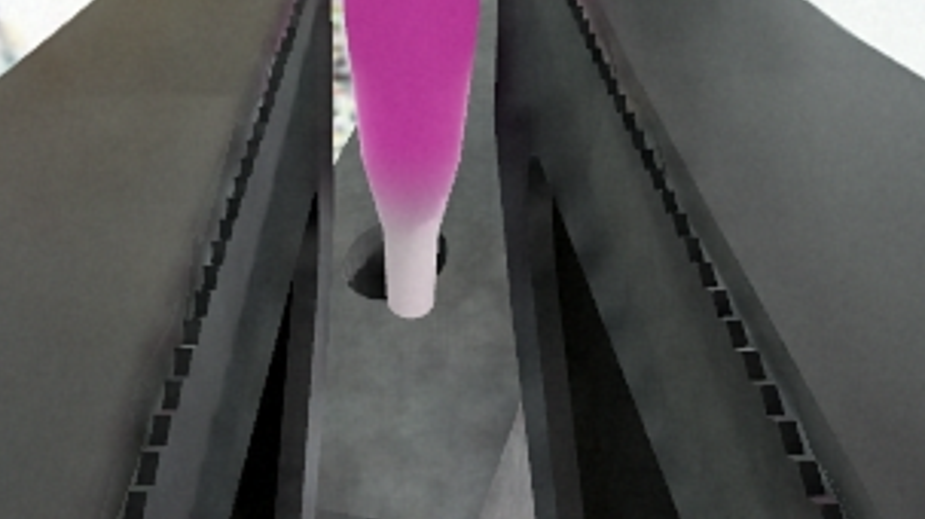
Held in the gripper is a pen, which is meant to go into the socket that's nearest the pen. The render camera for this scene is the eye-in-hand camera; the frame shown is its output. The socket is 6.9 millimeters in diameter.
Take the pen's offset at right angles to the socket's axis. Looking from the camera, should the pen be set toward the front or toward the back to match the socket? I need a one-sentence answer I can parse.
It should be set toward the back.
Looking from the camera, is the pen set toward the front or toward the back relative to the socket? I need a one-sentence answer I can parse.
It is set toward the front.
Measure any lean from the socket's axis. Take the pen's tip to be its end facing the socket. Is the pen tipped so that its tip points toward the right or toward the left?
Its tip points toward the left.
